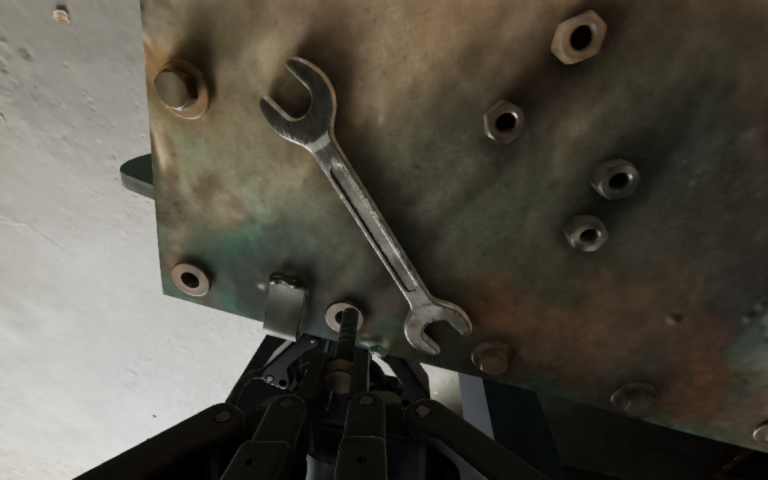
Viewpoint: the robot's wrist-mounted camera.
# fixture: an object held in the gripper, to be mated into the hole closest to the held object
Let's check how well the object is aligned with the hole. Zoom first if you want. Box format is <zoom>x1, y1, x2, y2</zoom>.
<zoom>290, 270, 390, 370</zoom>
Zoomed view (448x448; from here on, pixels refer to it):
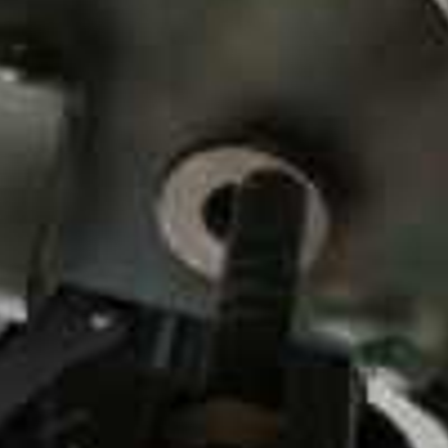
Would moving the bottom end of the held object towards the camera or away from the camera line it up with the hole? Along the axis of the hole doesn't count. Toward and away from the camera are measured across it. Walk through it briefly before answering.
Leading end at [273, 192], hole at [244, 217]
Gap along the axis ≈ 2.7 mm
Pushed straight in, it lands at [277, 179]
Its miss has a component of 46.3 px towards the camera
Scale that way ≈ 6.04 px/mm
Offset = 46.3 / 6.04 = 7.7 mm
=> Away
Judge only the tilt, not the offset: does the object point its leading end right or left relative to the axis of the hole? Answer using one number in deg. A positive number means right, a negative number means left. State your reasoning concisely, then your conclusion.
Leading end at [273, 192]
30 mm back along its center line: [243, 375]
If it were straight, that would be at [218, 369]
The difference has a component of 25.9 px right
At about 9.25 px/mm, that's 25.9 / 9.25 = 2.8 mm
Its back end leans asin(2.8 / 30) = 5° that way, so its leading end points left
=> -5
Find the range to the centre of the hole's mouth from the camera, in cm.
19.7 cm
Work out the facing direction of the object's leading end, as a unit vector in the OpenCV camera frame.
[0.02, -0.46, 0.89]
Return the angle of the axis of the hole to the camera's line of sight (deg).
42
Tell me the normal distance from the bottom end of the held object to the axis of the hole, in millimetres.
8.1
